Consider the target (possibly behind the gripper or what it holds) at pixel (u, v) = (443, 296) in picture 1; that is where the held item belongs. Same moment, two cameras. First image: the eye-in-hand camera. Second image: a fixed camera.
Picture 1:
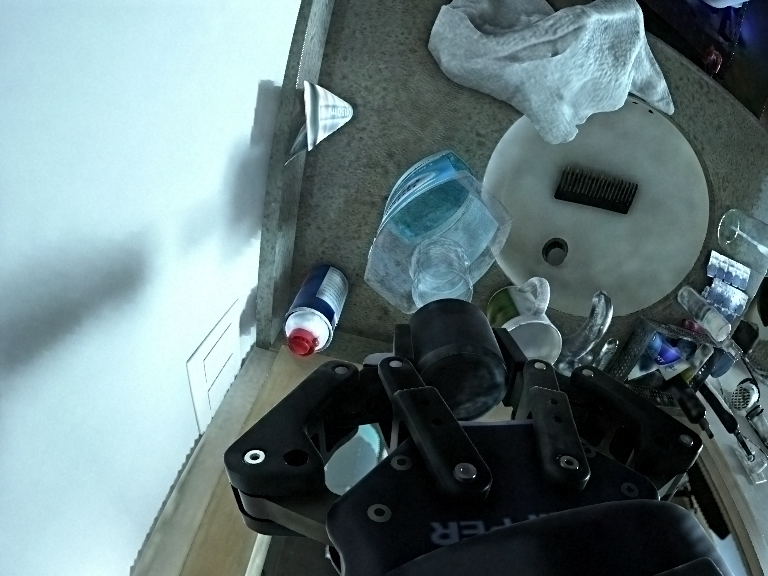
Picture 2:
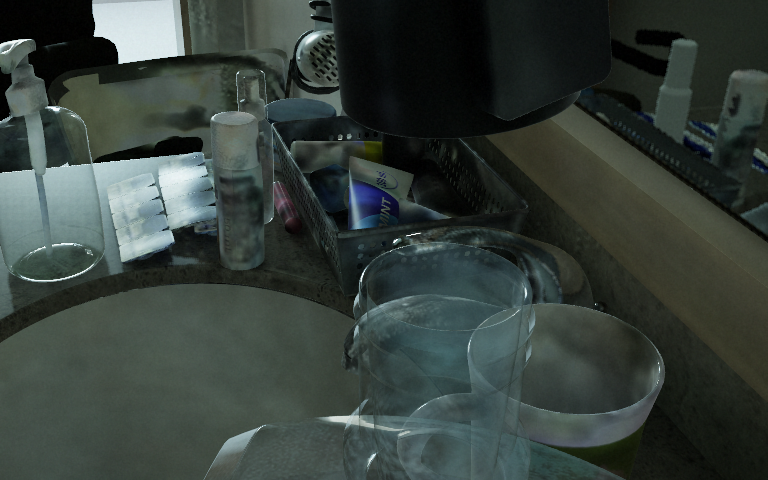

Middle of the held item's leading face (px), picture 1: [447, 336]
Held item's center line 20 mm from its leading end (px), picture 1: [453, 358]
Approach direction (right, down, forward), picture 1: [0.08, -0.47, 0.88]
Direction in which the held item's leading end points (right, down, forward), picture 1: [0.03, -0.38, 0.92]
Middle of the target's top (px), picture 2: [446, 283]
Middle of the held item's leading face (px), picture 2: [458, 94]
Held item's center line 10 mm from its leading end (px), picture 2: [454, 38]
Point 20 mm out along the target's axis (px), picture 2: [451, 191]
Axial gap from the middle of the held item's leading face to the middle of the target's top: 39.0 mm
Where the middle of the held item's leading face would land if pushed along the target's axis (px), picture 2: [446, 282]
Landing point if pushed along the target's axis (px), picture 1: [443, 296]
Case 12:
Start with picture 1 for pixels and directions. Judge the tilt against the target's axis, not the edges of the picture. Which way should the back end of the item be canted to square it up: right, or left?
It should be canted left.
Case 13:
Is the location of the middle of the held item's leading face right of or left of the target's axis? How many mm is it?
0.1 mm right
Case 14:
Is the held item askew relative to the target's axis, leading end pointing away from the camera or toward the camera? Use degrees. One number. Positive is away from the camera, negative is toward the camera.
+5
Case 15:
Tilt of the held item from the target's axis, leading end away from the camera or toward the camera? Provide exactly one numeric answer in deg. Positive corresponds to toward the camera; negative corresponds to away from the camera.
-5
